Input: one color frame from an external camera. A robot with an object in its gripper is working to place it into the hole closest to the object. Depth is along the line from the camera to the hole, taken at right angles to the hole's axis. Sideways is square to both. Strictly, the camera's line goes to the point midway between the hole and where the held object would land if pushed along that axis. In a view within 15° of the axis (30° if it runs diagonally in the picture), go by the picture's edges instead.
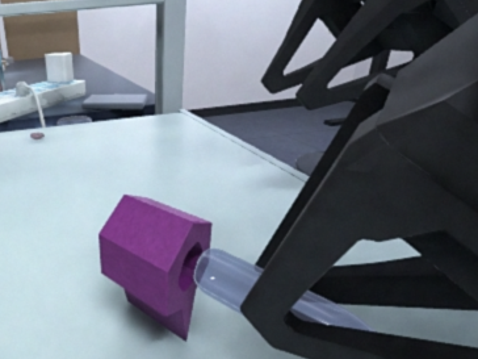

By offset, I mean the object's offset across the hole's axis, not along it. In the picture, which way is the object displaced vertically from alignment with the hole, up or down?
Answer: Up
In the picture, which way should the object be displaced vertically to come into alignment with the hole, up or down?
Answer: Down
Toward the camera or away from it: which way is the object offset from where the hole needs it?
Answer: Away
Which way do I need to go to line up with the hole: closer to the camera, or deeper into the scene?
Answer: Closer to the camera.
